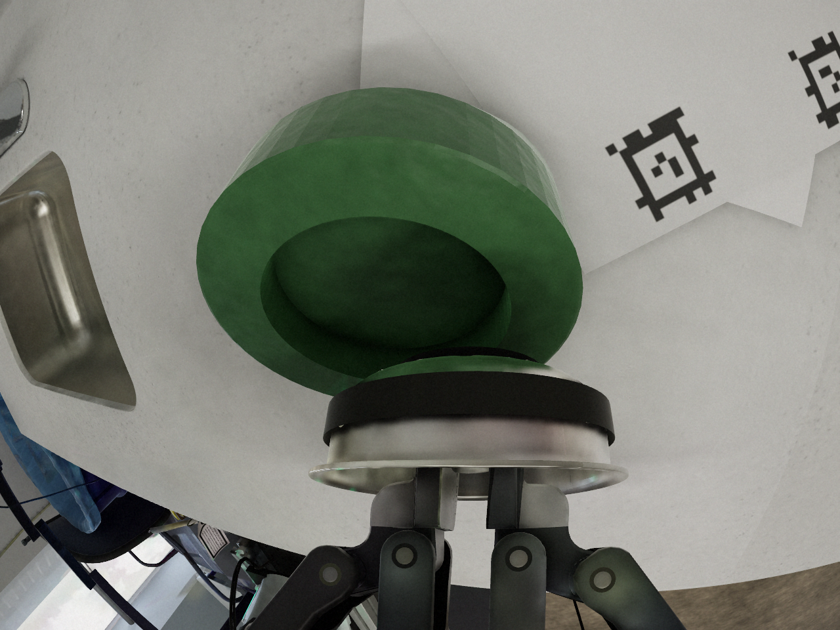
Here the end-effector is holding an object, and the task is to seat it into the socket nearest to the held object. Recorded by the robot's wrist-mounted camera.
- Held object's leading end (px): [469, 377]
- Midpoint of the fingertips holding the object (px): [472, 397]
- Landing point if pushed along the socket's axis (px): [468, 326]
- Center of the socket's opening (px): [383, 318]
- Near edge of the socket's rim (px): [376, 216]

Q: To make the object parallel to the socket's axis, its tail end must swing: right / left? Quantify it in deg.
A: Left, 1 deg
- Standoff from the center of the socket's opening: 18.3 mm
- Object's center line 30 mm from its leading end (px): [468, 484]
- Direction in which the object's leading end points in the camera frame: [0.05, -0.87, 0.48]
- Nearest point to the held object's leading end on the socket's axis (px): [376, 369]
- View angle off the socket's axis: 52 deg

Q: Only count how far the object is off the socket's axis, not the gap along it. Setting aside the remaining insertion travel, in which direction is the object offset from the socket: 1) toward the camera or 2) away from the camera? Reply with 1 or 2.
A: 2
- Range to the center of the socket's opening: 13.0 cm

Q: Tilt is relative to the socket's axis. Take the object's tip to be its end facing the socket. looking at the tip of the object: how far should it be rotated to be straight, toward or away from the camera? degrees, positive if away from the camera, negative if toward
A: +10°

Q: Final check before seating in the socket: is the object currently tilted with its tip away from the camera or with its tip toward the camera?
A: It is tilted with its tip 10° toward the camera.
